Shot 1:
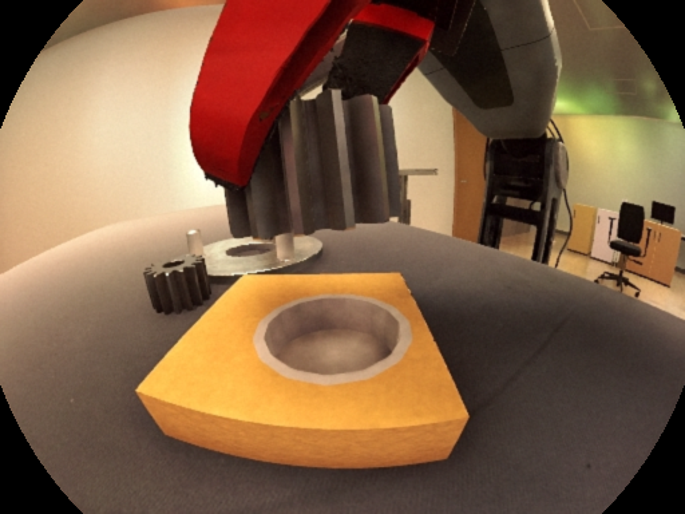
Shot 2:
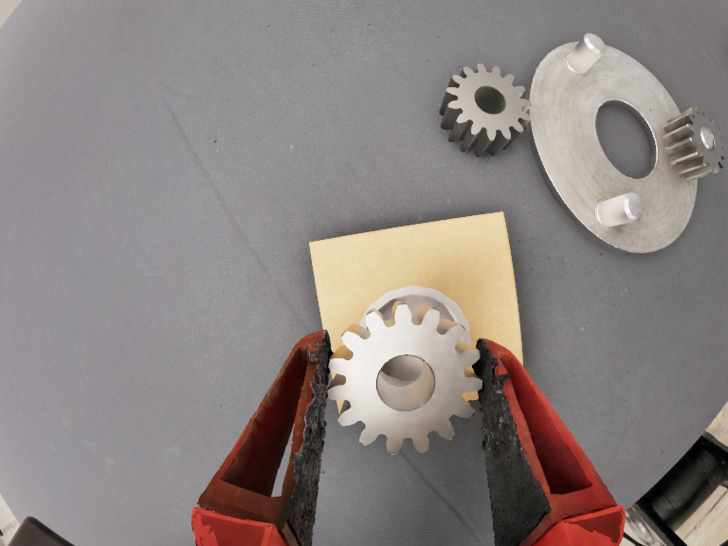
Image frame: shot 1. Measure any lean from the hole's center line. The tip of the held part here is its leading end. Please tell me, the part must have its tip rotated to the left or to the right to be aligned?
To the left.
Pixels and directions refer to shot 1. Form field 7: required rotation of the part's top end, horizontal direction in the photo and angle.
Right, 4°
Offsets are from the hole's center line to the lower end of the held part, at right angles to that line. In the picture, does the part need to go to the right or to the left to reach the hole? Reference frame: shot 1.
It needs to go to the right.
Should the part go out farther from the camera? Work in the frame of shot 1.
Yes
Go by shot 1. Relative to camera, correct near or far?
Far
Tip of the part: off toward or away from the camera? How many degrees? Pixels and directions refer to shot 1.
Toward, 2°
